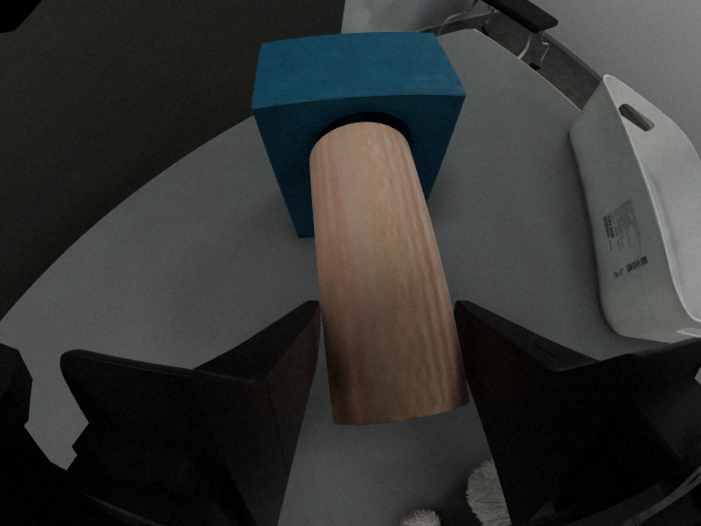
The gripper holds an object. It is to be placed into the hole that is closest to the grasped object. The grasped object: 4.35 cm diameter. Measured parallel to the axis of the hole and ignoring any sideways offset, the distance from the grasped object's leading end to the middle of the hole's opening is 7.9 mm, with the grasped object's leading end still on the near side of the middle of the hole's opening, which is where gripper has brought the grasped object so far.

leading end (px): (359, 158)
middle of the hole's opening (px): (364, 147)
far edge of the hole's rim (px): (368, 175)
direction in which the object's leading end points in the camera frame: [-0.12, -0.91, 0.40]
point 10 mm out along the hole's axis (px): (367, 164)
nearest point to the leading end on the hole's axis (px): (366, 161)
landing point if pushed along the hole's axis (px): (357, 145)
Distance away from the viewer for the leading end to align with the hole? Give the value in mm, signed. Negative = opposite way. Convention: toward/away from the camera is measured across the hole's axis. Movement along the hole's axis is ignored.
2.4
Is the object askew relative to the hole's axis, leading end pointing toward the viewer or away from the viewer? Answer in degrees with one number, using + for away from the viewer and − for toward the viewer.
3
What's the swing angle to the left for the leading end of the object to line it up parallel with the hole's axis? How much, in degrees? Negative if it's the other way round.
-1
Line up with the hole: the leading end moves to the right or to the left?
right
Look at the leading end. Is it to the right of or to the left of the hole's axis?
left
